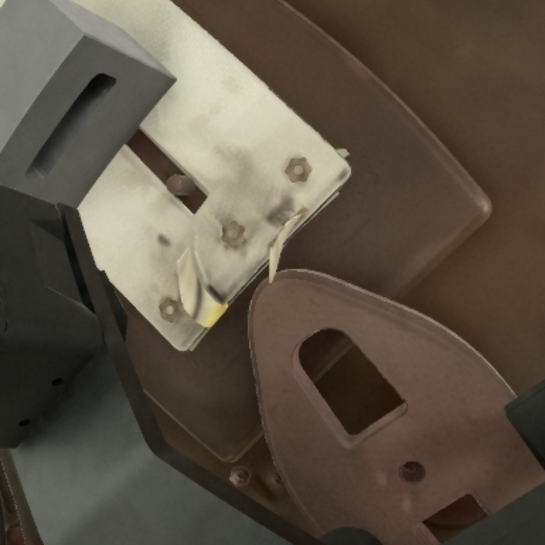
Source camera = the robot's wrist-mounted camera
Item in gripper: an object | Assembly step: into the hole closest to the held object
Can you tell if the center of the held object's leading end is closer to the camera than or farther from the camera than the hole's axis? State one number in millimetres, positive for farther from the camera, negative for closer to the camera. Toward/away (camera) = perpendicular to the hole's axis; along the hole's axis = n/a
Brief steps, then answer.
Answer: Leading end at (266, 278), hole at (68, 127)
Gap along the axis ≈ 66.9 mm
Pushed straight in, it lands at (115, 126)
Its miss has a component of 32.1 px farther from the camera
Scale that way ≈ 1.72 px/mm
Offset = 32.1 / 1.72 = 18.7 mm
Answer: 18.7
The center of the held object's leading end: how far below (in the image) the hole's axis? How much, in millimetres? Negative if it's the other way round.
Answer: -9.5
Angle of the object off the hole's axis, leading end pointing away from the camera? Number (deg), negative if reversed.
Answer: -4
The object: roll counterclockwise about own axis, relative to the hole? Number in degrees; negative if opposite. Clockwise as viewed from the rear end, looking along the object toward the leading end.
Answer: -1
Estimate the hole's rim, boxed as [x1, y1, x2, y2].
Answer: [21, 71, 118, 179]
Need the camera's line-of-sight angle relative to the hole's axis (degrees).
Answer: 57 degrees
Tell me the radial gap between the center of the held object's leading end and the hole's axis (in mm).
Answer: 21.0 mm
